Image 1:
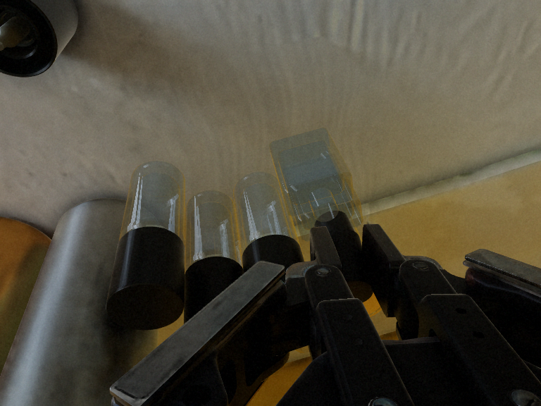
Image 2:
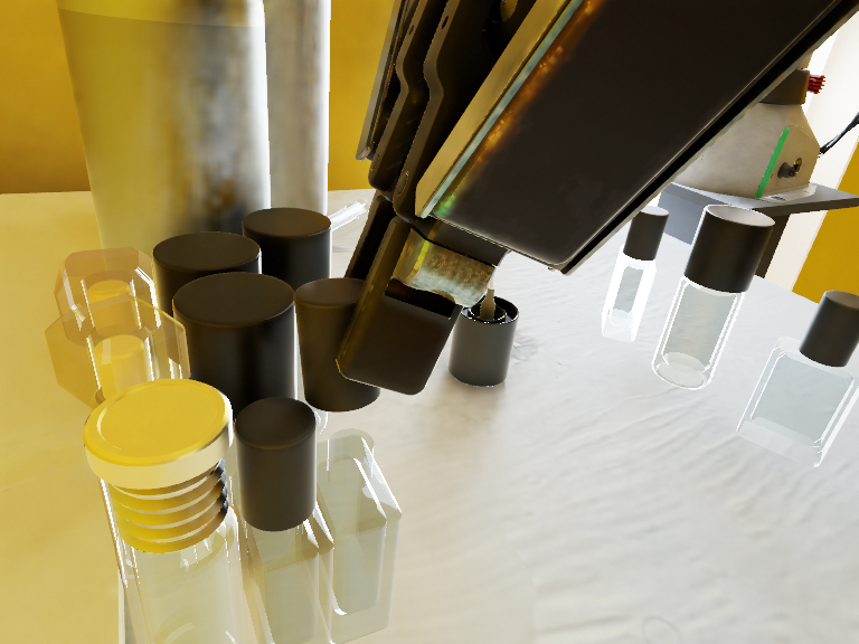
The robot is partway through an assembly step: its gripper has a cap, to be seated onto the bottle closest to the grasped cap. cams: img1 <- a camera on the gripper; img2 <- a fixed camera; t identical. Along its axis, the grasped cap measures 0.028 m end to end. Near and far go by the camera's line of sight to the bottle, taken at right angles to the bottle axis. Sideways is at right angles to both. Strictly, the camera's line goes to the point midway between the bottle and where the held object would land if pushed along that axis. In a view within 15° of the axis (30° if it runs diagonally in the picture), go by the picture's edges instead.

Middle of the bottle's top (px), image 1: (326, 212)
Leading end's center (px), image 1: (339, 242)
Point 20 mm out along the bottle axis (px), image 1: (337, 241)
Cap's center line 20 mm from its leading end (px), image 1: (347, 279)
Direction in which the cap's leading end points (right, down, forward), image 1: [-0.05, -0.70, 0.72]
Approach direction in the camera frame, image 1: [-0.16, -0.63, 0.76]
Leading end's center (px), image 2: (343, 391)
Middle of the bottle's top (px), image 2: (350, 443)
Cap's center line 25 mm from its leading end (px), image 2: (335, 300)
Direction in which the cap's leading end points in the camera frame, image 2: [0.01, 0.91, 0.41]
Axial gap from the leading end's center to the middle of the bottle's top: 1.85 cm
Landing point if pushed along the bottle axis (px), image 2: (341, 447)
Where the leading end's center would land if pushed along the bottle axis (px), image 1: (328, 216)

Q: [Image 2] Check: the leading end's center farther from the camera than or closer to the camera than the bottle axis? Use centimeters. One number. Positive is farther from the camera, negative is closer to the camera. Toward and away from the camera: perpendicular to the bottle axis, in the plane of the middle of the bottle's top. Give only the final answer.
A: -0.16

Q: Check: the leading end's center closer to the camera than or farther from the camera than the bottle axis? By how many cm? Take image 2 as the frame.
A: Closer, 0.16 cm

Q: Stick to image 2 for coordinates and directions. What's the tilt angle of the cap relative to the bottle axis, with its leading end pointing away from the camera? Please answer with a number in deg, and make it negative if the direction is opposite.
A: -6

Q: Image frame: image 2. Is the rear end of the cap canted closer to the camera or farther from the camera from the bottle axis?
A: Farther

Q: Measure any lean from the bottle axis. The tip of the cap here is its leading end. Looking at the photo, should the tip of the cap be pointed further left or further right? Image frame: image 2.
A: It should be pointed further left.

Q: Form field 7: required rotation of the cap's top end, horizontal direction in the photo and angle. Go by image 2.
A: Right, 6°
